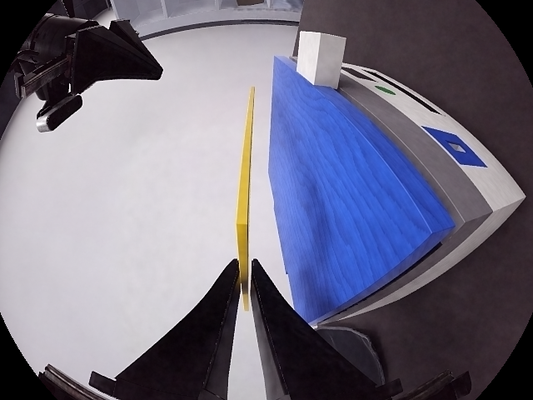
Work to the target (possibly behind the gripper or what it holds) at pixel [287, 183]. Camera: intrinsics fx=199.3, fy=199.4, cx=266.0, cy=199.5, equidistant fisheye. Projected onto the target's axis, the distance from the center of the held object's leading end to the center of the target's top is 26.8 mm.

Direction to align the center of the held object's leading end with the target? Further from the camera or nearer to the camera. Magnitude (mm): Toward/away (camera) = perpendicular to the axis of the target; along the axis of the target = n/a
Hard to tell from this view: probably between 2.0 mm nearer and 12.0 mm further. I'd look again from closer, or from another side.
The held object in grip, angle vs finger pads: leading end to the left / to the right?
right
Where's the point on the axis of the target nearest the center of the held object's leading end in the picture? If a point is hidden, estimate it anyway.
(249, 186)
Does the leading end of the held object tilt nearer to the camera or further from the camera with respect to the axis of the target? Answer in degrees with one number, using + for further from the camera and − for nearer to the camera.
-2
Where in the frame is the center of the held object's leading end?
(250, 188)
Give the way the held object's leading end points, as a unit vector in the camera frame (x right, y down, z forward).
[1.00, 0.03, 0.08]
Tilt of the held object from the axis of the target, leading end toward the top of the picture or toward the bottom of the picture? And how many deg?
down, 5 deg
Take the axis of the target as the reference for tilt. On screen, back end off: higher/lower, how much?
Higher, 5°
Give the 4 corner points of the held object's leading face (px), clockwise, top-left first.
(254, 86), (248, 311), (248, 224), (250, 180)
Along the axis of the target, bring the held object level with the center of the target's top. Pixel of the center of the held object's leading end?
(288, 186)
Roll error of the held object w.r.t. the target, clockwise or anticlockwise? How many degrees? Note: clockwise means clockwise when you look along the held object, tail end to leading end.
anticlockwise, 2 deg
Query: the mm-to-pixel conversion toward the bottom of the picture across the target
1.4
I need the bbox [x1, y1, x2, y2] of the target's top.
[267, 54, 434, 330]
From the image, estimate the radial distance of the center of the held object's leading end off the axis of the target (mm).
1.9 mm
